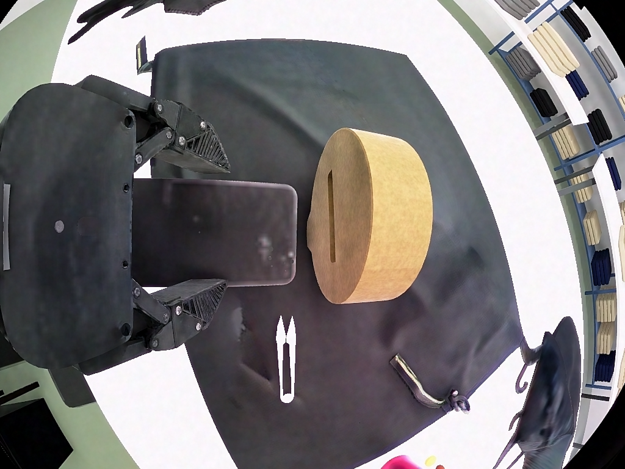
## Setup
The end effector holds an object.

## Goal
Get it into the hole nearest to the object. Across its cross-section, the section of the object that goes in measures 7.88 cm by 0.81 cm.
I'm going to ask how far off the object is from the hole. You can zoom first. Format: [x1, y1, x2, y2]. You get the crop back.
[70, 70, 400, 400]
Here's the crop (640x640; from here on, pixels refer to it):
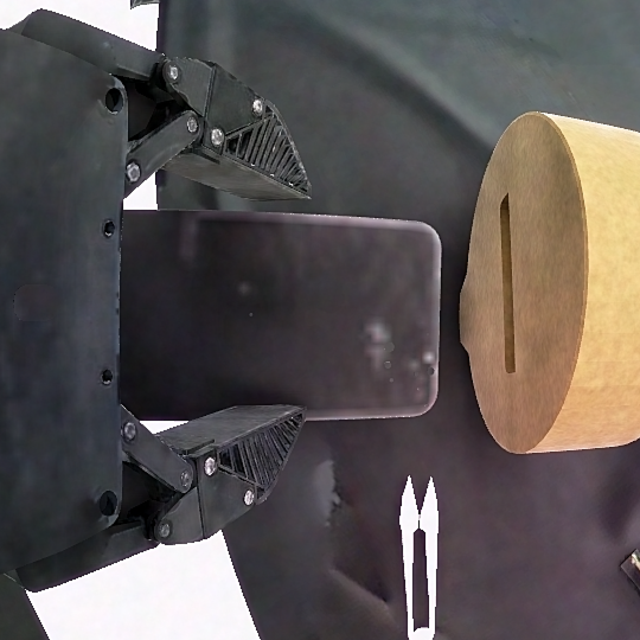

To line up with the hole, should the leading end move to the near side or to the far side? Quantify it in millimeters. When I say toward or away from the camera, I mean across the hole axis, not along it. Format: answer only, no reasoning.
far side, 15.7 mm

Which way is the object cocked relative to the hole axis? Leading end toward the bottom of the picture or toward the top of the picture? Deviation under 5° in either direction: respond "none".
none

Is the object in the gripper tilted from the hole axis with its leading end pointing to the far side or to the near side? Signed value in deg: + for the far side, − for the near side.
+8.3

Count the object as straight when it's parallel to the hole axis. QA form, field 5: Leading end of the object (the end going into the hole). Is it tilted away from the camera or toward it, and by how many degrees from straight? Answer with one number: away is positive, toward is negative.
8.3°

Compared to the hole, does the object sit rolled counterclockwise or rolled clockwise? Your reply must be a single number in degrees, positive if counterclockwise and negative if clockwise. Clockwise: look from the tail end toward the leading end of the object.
-12.3
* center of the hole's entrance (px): x=507, y=281
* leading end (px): x=436, y=319
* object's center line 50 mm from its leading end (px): x=314, y=317
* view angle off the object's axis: 70.8°
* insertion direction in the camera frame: [0.97, 0.03, 0.26]
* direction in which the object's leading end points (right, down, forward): [0.92, 0.01, 0.39]
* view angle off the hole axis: 71.2°
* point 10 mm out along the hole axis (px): x=486, y=280
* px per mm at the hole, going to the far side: 0.7

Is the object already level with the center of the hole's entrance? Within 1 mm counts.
no
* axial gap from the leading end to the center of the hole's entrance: 35.2 mm
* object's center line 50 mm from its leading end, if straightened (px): x=314, y=315
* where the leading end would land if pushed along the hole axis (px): x=517, y=321
